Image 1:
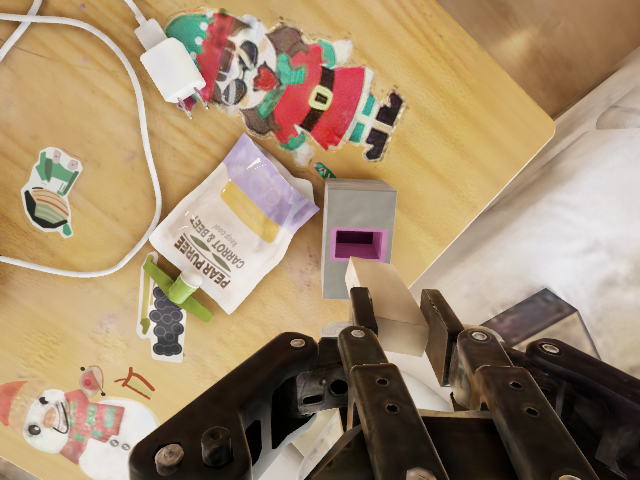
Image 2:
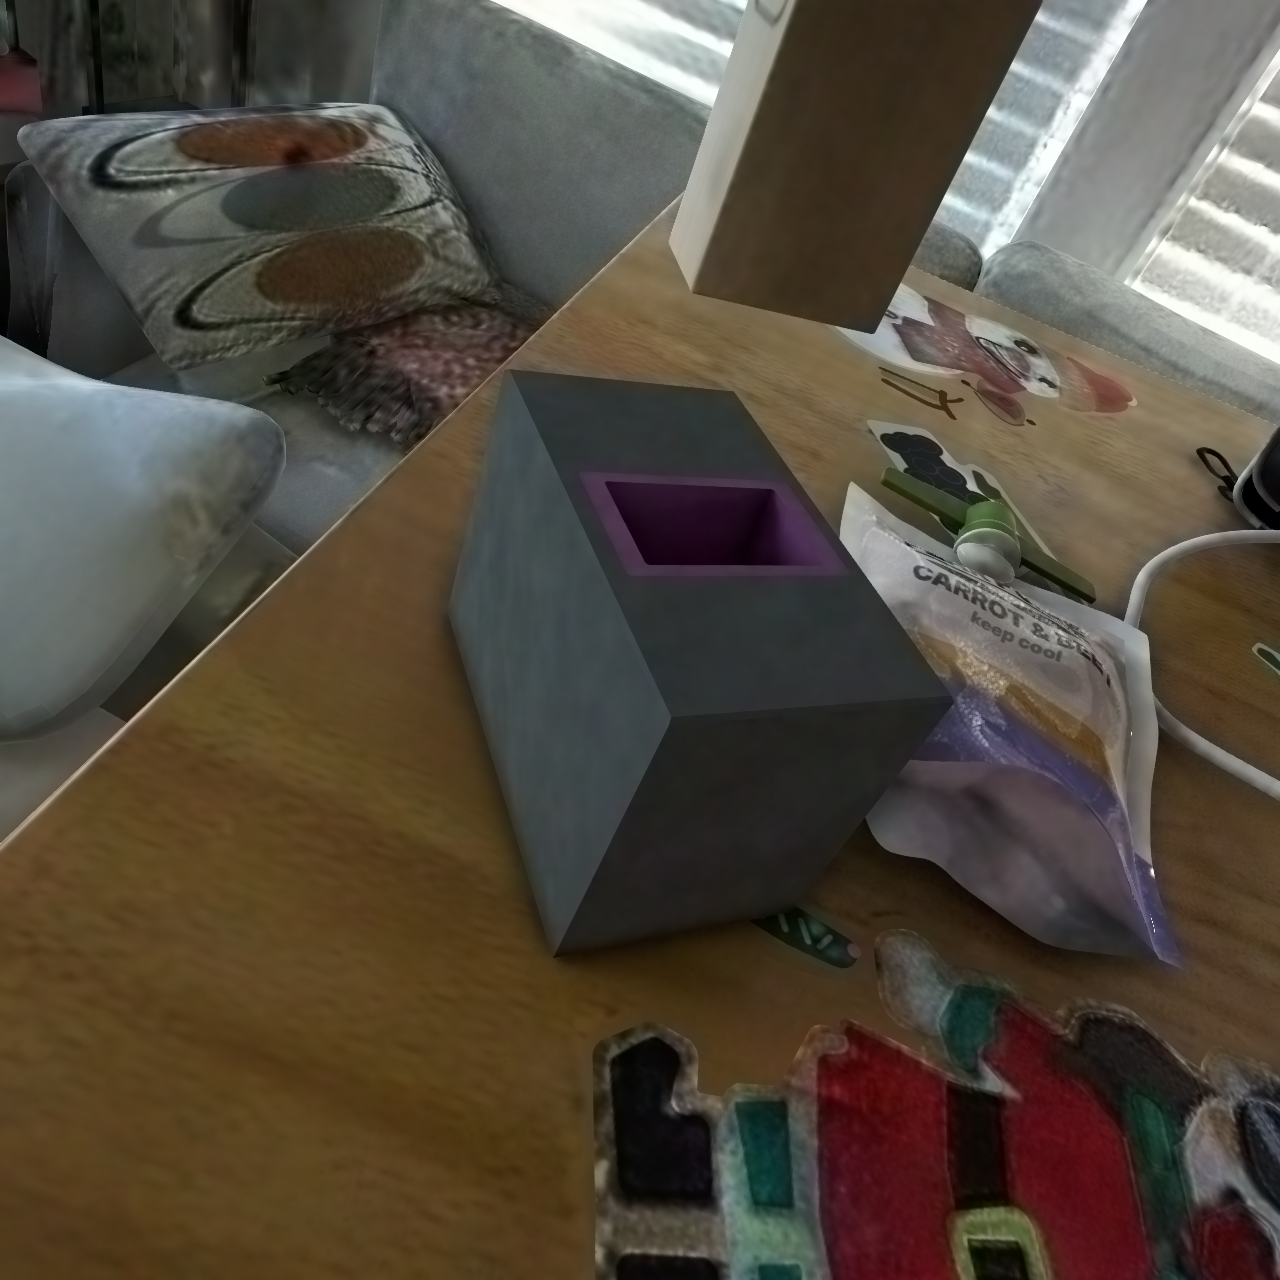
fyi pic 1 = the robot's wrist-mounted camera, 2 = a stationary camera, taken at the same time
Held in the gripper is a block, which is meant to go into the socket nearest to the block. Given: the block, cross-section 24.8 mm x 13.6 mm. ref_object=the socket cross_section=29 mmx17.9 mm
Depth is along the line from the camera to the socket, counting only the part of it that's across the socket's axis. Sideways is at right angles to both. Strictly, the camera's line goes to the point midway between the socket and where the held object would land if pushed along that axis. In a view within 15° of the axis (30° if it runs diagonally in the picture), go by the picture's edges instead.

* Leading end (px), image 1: [369, 271]
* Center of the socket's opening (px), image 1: [358, 245]
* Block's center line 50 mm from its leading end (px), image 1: [385, 309]
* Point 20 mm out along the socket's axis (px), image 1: [362, 254]
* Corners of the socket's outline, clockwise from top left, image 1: [336, 230], [382, 232], [380, 259], [334, 257]
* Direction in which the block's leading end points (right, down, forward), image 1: [-0.02, -0.26, 0.96]
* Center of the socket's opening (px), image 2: [715, 523]
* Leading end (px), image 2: [770, 289]
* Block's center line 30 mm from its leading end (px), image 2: [883, 18]
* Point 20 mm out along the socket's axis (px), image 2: [769, 403]
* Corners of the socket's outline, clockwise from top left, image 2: [603, 481], [773, 489], [825, 565], [646, 564]
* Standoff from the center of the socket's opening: 32.2 mm
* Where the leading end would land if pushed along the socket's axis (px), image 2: [684, 497]
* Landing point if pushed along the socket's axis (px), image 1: [362, 254]

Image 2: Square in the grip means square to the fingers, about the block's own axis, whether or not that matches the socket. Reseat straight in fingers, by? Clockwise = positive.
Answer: -11°

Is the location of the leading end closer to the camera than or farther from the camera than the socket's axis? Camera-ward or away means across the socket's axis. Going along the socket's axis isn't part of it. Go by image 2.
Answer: Farther

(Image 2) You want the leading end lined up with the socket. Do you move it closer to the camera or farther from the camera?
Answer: Closer

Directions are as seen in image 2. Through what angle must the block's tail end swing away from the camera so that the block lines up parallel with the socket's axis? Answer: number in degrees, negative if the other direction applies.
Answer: 0

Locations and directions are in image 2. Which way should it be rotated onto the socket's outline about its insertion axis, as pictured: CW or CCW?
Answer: CCW

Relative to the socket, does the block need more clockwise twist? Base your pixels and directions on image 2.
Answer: No.
